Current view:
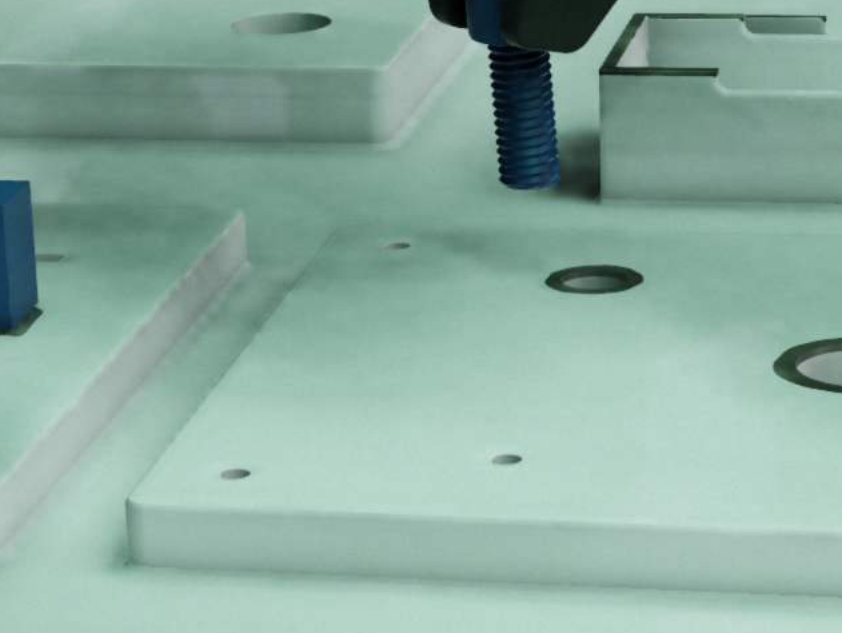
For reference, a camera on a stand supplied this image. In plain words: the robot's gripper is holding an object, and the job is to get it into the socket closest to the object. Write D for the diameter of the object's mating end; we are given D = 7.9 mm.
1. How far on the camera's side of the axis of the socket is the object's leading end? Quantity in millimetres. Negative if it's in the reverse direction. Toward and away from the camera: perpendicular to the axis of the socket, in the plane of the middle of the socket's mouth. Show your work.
Lower end at (529, 180), socket at (594, 279)
Gap along the axis ≈ 12.7 mm
Pushed straight in, it lands at (532, 274)
Its miss has a component of 6.1 px away from the camera
Scale that way ≈ 2.22 px/mm
Offset = 6.1 / 2.22 = 2.7 mm
Answer: -2.7
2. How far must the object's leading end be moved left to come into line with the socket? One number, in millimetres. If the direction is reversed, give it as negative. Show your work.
Lower end at (529, 180), socket at (594, 279)
Gap along the axis ≈ 12.7 mm
Pushed straight in, it lands at (532, 274)
Its miss has a component of 62.5 px left
Scale that way ≈ 7.7 px/mm
Offset = 62.5 / 7.7 = 8.1 mm
Answer: -8.1
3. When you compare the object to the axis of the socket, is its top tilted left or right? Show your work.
Lower end at (529, 180)
10 mm back along its center line: (523, 106)
If it were straight, that would be at (528, 105)
The difference has a component of 4.5 px left
At about 7.8 px/mm, that's 4.5 / 7.8 = 0.6 mm
Its top leans asin(0.6 / 10) = 3° that way, so its lower end points right
Answer: left
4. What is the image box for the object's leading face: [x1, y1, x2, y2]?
[499, 170, 560, 190]
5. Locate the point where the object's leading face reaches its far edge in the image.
(529, 170)
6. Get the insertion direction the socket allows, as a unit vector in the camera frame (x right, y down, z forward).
[0.04, 0.95, 0.32]
